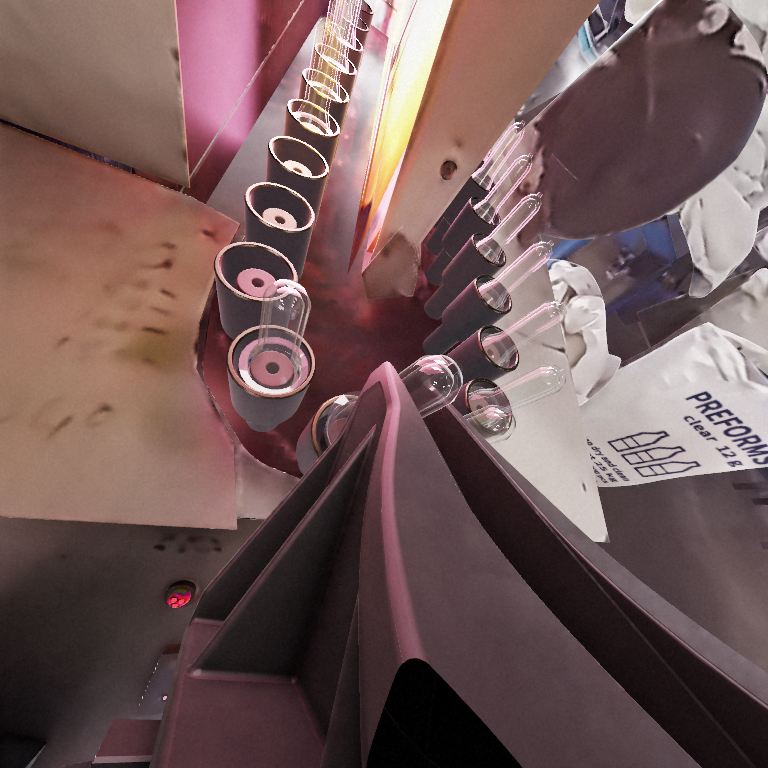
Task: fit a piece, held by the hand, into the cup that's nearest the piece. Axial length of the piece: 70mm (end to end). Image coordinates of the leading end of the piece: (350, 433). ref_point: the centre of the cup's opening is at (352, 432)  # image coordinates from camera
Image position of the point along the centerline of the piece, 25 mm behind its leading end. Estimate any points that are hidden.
(376, 417)
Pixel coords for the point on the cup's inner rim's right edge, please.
(384, 435)
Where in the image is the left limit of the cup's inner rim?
(316, 427)
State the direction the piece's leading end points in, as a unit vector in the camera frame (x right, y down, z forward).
[-0.50, 0.40, 0.77]
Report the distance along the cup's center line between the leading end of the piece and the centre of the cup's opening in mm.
4.4 mm
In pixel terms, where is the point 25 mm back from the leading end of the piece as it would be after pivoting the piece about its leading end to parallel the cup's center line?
(371, 418)
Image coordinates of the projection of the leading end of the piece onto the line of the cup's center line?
(355, 429)
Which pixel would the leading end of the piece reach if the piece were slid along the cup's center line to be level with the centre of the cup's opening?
(347, 436)
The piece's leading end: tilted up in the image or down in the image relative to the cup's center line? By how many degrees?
1.4 degrees down
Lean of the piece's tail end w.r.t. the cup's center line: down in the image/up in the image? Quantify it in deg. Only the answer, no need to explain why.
1.4 degrees up
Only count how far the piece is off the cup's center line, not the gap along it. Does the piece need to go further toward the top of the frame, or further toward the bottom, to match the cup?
Further toward the top
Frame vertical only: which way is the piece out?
Toward the bottom
